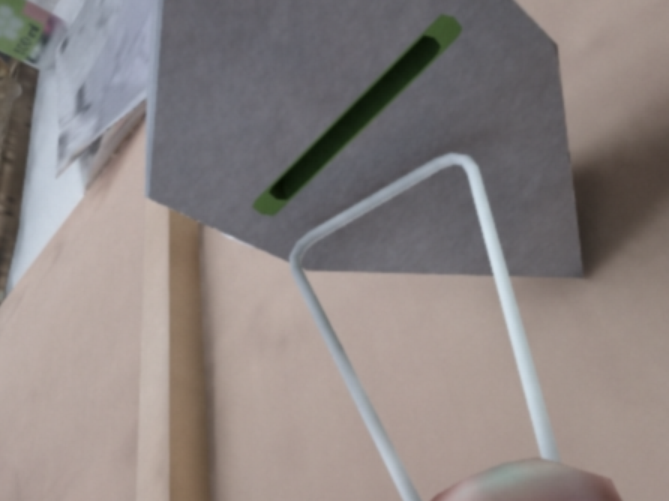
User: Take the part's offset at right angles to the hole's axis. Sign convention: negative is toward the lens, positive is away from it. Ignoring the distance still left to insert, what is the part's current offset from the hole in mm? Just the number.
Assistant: 13.3

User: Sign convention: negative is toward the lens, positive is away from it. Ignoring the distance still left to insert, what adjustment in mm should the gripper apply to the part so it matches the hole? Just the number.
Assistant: -13.3

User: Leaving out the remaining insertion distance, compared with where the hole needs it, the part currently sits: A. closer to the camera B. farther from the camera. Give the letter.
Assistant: B

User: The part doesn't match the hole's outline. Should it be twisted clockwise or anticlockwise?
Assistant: anticlockwise

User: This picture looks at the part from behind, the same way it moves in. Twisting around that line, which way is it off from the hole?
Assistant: Clockwise.

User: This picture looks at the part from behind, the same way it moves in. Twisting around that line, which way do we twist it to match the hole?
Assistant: Counterclockwise.
